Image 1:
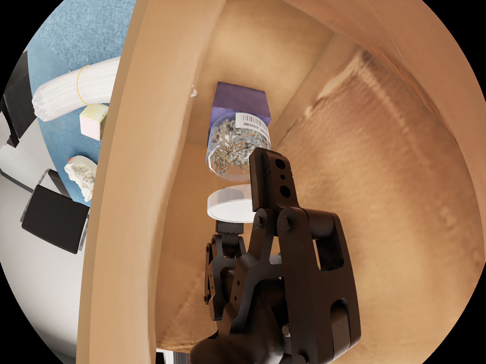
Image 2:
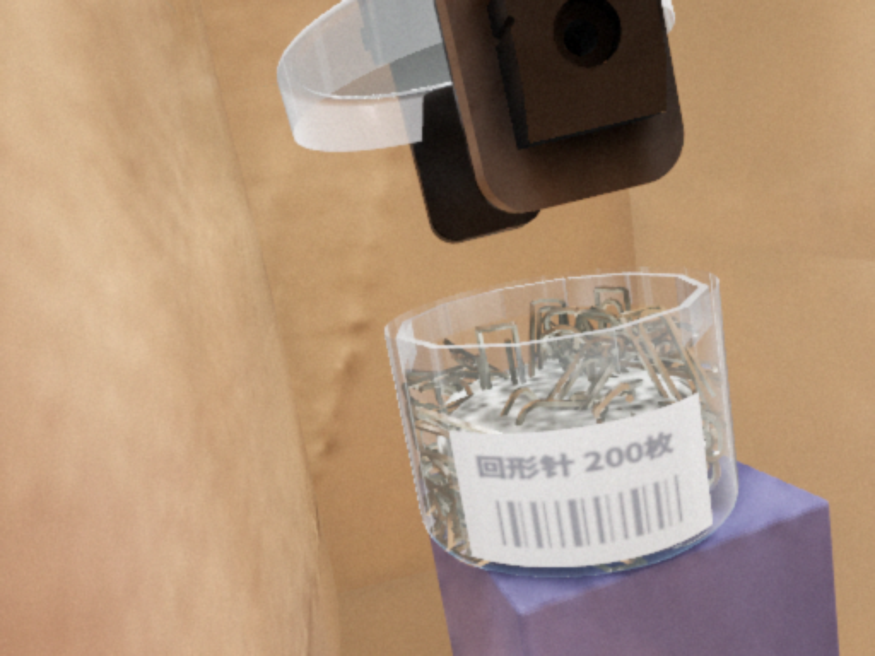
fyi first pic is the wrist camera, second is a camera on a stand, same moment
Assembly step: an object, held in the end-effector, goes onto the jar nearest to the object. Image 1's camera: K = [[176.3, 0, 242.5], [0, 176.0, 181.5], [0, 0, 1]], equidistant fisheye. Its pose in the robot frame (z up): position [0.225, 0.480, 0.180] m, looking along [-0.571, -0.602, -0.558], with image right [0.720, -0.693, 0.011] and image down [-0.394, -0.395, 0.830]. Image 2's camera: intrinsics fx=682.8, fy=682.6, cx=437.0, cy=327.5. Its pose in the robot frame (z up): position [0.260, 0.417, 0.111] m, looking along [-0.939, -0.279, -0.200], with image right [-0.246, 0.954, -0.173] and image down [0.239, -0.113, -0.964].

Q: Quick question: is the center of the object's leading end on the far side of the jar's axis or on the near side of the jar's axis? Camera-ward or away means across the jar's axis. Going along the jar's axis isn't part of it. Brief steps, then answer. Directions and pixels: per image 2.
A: Image 2: leading end at (479, 91), jar at (544, 304)
Image 1: leading end at (249, 201), jar at (239, 163)
Let g be the gap along the axis, d the offset away from image 2's camera, and s the offset to the right in image 2
s ≈ -5.2 mm
In image 2 it looks 33.3 mm out along the axis: 0.98 g + 0.19 d = 33.3
In image 1 it looks 6.9 mm across the axis (right is positive): -0.6 d - 0.8 s = 6.9
Solving: g = 34.9 mm, d = -4.6 mm
Final answer: near side

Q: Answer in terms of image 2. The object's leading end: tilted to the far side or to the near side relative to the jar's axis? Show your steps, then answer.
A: If it were straight, the object would be seen about 97° from end-on
It's seen about 102° from end-on
Its tail end leans 102 - 97 = 5° to the far side, so its leading end points to the near side
Final answer: near side
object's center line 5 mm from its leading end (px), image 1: (249, 208)
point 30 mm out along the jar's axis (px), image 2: (517, 120)
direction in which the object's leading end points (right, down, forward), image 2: [0.27, 0.96, 0.09]
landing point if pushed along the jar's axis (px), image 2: (514, 314)
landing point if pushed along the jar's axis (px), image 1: (247, 162)

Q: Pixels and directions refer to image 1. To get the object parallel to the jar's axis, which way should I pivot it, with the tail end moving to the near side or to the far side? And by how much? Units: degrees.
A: near side, 8 degrees

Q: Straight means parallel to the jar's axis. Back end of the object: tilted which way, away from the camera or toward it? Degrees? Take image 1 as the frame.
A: Away from the camera, 8°
